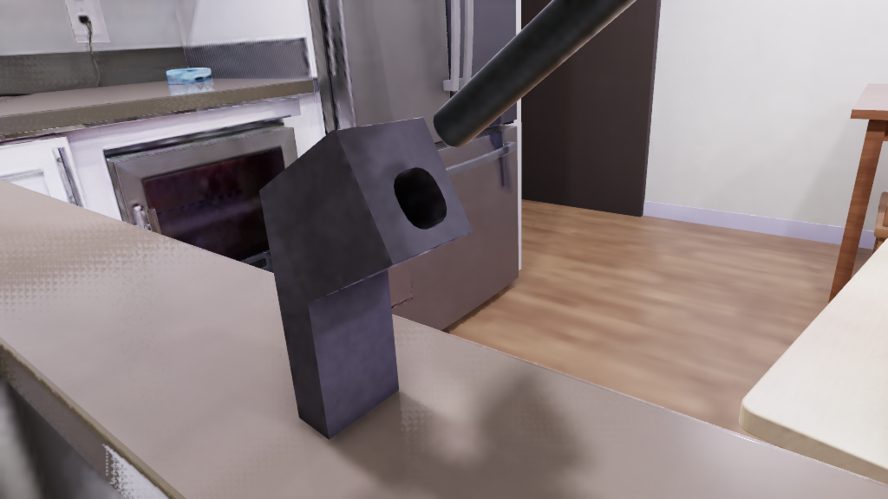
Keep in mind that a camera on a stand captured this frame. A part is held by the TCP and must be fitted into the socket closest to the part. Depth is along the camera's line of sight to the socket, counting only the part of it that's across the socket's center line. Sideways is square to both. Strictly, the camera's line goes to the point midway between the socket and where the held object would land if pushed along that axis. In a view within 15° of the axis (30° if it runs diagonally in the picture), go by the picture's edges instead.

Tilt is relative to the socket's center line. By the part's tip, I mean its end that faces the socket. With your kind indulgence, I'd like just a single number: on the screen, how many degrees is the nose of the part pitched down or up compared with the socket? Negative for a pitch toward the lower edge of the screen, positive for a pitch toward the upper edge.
-7°
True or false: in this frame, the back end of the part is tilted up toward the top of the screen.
True
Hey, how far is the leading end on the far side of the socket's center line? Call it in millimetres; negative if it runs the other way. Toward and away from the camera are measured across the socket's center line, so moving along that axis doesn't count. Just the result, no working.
-0.2
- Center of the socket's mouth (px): (421, 197)
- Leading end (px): (447, 132)
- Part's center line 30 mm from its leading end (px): (567, 23)
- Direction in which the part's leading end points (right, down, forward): [-0.60, 0.40, 0.70]
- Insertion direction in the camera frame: [-0.67, 0.29, 0.69]
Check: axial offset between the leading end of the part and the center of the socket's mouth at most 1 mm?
No
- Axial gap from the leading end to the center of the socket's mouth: 14.6 mm
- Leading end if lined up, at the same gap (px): (470, 170)
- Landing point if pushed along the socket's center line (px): (399, 163)
